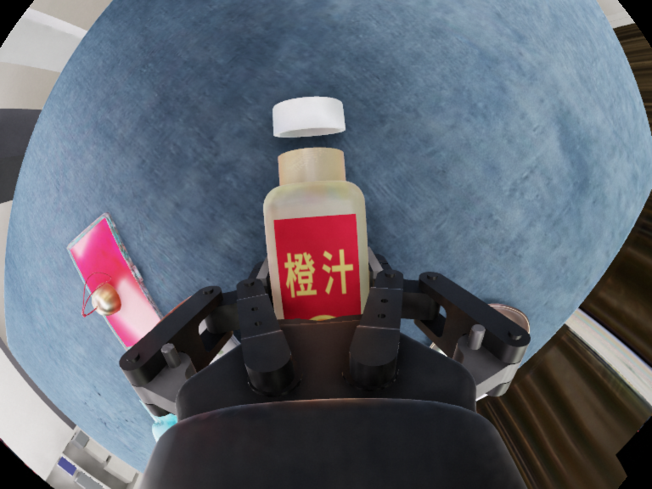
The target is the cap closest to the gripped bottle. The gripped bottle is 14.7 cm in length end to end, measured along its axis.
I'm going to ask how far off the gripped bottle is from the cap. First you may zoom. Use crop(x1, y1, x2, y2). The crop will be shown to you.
crop(200, 50, 470, 320)
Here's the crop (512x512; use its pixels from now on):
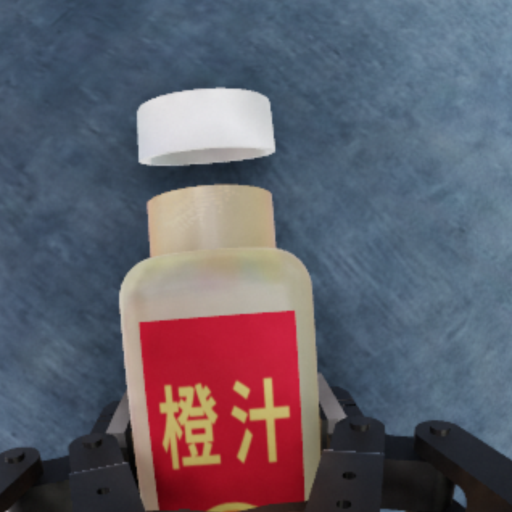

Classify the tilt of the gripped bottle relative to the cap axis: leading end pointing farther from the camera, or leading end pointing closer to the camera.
farther
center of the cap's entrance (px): [207, 156]
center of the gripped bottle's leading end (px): [209, 200]
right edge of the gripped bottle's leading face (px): [271, 196]
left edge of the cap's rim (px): [146, 162]
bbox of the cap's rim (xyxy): [146, 147, 268, 164]
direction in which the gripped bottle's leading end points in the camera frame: [-0.07, -0.99, -0.12]
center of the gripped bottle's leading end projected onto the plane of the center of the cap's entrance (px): [206, 154]
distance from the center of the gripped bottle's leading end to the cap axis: 5.1 mm
